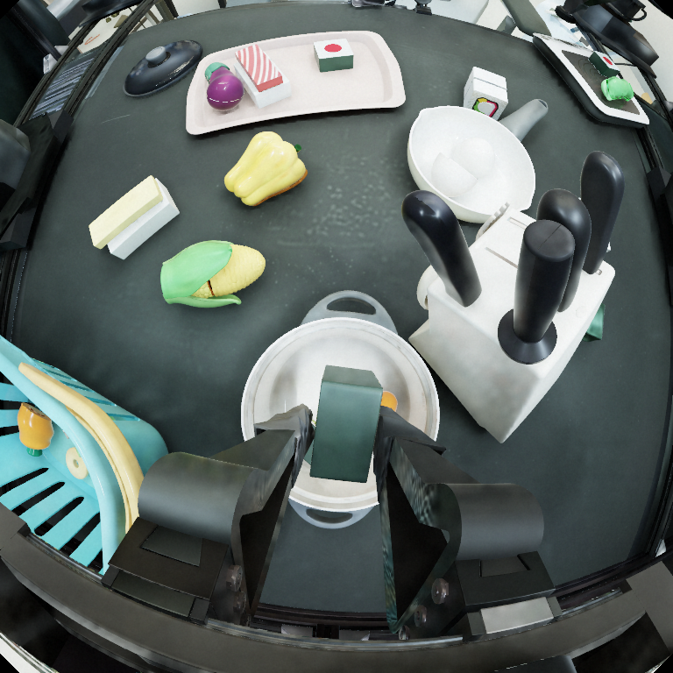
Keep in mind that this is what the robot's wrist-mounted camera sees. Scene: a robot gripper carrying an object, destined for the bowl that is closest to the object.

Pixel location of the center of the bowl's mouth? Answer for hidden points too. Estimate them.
[340, 419]

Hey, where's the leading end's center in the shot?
[343, 406]

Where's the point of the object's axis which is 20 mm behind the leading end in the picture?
[344, 420]

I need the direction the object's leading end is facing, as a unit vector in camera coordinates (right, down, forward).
[0.01, -0.06, 1.00]

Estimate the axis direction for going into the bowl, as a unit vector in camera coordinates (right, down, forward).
[0.01, 0.08, 1.00]

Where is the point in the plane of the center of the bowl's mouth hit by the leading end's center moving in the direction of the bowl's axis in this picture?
[342, 397]

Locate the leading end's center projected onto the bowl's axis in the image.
[340, 433]

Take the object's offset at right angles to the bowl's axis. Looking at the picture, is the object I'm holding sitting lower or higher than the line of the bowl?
higher

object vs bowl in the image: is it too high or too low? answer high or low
high

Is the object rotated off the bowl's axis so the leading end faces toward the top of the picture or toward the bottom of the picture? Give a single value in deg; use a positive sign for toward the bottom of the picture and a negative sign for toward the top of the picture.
-8.1

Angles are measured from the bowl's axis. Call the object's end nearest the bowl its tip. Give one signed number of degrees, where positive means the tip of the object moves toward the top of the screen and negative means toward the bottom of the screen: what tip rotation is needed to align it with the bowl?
-8.1
